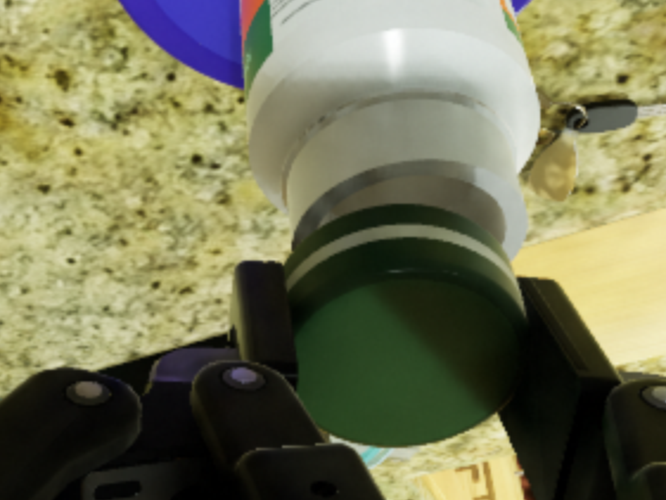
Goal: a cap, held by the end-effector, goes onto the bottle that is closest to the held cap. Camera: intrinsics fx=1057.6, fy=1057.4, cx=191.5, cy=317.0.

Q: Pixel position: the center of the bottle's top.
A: [408, 241]
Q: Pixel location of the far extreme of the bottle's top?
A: [417, 309]
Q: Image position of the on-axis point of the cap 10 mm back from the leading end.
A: [398, 344]
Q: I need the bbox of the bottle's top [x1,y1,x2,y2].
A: [290, 159, 528, 311]
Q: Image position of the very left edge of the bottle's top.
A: [292, 261]
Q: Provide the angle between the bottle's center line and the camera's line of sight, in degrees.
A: 51
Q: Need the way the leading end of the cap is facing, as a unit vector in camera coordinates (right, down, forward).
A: [0.05, -0.66, 0.75]
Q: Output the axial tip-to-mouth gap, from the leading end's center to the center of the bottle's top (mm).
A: 9.3
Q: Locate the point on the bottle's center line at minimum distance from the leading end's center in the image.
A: [415, 287]
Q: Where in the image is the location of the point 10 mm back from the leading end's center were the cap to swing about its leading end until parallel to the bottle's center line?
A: [400, 353]
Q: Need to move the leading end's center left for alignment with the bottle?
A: no
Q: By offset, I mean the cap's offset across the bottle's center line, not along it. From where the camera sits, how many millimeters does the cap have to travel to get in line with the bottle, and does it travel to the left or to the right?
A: 3.9 mm, to the right
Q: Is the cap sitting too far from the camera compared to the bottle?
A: Yes
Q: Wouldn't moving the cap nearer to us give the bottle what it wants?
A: Yes
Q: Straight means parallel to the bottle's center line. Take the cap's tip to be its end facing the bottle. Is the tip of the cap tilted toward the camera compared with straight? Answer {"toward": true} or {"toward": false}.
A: {"toward": false}
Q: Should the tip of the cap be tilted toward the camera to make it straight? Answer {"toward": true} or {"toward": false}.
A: {"toward": true}
